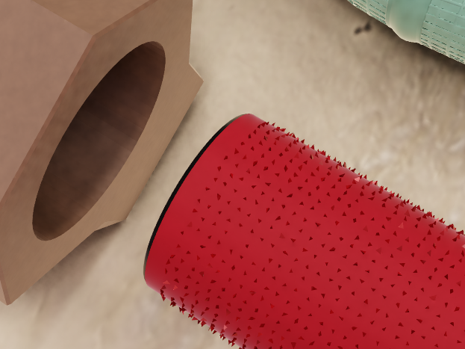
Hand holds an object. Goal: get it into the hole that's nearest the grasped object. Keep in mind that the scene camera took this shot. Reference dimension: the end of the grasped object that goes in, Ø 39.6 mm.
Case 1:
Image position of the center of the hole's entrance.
(101, 142)
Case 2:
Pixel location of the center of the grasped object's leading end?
(198, 198)
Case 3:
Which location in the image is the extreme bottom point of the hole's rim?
(41, 240)
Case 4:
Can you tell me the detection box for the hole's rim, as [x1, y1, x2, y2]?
[32, 41, 165, 240]
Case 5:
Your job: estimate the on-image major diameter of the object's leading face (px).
200
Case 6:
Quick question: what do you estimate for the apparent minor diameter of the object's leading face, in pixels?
51
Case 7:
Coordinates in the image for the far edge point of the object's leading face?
(218, 211)
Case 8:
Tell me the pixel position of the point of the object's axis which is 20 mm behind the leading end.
(289, 254)
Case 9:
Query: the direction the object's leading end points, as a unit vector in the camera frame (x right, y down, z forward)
[-0.81, -0.47, 0.36]
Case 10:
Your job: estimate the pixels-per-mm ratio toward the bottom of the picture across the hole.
5.1
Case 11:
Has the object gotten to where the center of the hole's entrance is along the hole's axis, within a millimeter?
no
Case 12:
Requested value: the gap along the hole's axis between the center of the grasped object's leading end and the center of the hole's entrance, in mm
23
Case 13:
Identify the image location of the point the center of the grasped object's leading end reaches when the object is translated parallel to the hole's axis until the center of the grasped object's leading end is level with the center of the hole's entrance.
(99, 137)
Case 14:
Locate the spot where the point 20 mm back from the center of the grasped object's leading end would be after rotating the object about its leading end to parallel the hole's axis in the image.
(290, 254)
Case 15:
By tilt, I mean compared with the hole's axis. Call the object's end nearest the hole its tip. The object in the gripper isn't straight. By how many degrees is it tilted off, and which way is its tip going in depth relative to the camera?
2.8°, tip away from the camera
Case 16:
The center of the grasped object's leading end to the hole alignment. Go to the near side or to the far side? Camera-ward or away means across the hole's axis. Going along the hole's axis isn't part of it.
far side
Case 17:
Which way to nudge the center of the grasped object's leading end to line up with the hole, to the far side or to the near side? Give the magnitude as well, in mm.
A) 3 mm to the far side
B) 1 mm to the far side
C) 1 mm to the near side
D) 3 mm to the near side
A
